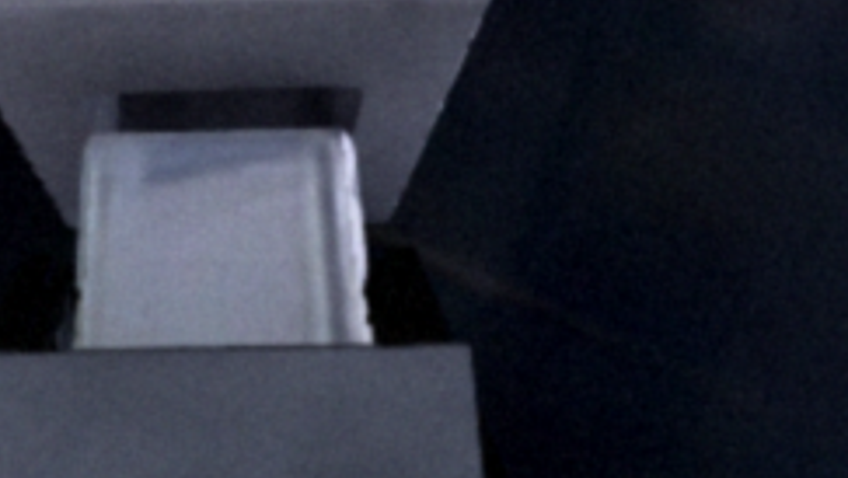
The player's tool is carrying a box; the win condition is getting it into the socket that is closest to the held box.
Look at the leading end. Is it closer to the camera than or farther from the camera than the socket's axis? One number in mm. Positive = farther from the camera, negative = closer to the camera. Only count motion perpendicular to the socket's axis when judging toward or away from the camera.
-2.2

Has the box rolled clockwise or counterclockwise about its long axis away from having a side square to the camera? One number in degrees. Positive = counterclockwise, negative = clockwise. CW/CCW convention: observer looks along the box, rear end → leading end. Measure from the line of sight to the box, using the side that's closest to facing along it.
2.3

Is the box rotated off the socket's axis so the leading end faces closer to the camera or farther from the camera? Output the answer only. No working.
farther

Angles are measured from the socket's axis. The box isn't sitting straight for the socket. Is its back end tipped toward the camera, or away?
Toward

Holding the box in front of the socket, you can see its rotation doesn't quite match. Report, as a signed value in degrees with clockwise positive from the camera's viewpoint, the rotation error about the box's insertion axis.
-1.7 degrees

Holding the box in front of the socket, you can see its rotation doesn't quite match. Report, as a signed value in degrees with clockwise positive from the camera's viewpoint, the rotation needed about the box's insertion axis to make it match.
+1.7 degrees

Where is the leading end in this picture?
[226, 214]

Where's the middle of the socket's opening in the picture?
[224, 151]

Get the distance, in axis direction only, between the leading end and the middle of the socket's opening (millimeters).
9.8

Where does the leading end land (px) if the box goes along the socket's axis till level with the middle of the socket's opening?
[223, 147]
